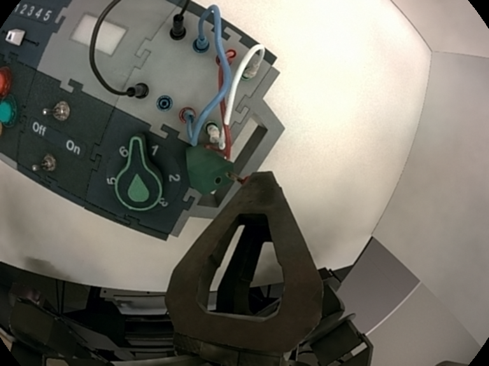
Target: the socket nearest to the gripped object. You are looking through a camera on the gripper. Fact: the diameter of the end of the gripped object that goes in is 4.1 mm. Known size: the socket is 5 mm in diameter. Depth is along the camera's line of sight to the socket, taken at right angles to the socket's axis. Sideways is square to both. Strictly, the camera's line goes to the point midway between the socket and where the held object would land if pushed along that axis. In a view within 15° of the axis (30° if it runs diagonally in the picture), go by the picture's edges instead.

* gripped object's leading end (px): [226, 172]
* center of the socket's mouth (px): [218, 180]
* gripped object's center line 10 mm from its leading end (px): [236, 178]
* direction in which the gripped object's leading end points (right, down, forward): [-0.70, -0.41, 0.58]
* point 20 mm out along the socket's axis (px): [238, 193]
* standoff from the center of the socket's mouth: 2.2 mm
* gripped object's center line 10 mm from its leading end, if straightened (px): [236, 178]
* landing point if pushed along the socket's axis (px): [223, 171]
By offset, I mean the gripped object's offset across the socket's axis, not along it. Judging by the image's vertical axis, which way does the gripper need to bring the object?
Down
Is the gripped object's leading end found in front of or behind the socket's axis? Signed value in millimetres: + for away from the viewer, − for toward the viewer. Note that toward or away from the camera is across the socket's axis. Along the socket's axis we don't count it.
0.3
